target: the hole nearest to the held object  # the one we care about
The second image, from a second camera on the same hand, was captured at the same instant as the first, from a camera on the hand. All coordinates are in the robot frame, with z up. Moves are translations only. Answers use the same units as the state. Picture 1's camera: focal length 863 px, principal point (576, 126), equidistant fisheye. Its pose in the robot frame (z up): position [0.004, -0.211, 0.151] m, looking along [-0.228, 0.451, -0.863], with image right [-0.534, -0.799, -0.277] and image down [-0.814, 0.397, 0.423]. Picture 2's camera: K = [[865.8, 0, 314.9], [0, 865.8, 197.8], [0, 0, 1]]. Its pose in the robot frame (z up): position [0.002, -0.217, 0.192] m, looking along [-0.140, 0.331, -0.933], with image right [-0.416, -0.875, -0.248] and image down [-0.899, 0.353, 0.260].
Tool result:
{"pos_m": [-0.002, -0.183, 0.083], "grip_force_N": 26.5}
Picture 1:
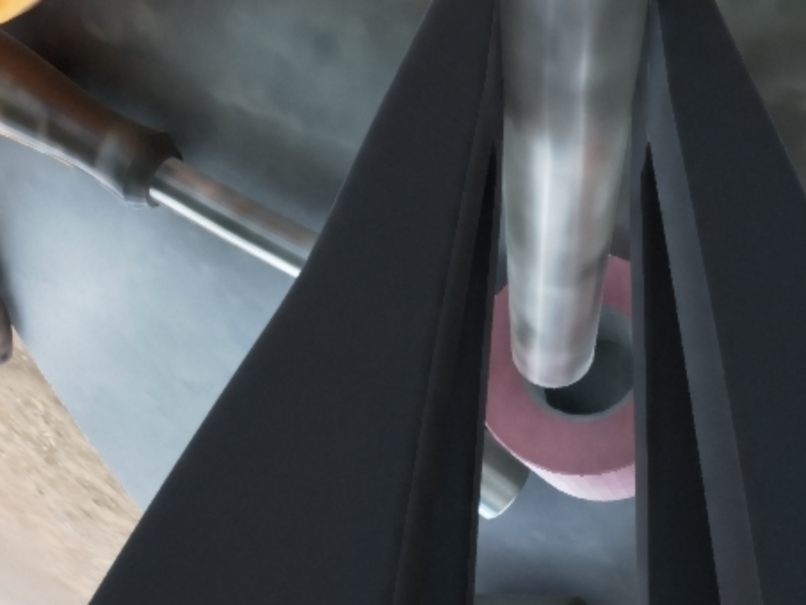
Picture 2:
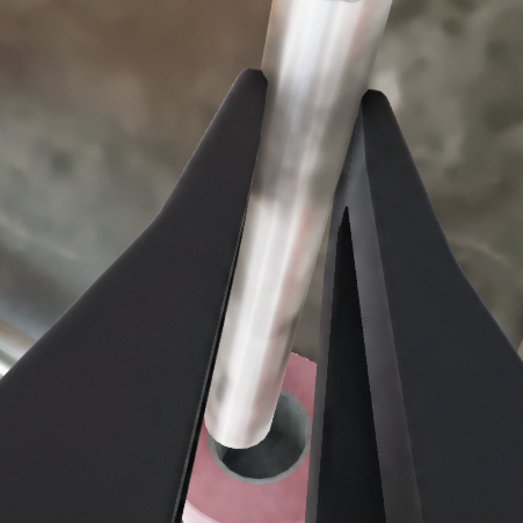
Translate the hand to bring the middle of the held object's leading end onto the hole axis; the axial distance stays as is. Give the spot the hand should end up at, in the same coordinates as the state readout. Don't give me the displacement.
[-0.004, -0.187, 0.082]
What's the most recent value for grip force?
26.5 N
